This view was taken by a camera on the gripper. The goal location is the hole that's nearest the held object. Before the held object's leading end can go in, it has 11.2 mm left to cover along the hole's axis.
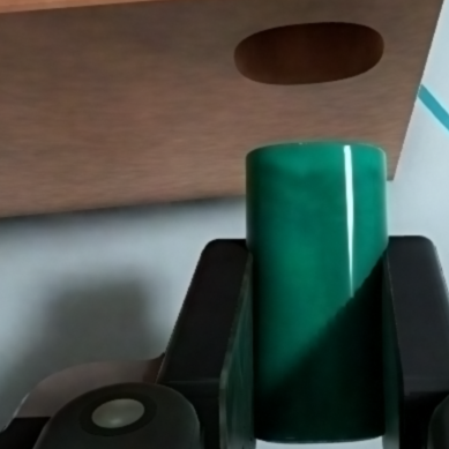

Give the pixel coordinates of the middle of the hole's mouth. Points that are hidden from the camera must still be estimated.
(309, 56)
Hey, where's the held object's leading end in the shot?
(315, 156)
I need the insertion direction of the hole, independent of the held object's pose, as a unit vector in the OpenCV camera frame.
[-0.10, -0.95, 0.29]
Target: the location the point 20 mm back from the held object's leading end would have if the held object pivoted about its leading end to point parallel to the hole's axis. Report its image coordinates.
(330, 309)
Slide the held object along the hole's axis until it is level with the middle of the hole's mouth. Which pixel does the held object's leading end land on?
(308, 77)
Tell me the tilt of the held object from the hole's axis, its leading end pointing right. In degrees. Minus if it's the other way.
4
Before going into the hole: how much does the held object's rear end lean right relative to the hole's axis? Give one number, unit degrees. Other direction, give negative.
-4
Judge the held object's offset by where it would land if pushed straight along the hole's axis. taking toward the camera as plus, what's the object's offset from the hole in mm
-7.1 mm
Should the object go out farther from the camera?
No
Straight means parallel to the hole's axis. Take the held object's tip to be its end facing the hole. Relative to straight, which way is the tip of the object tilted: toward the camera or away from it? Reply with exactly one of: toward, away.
toward
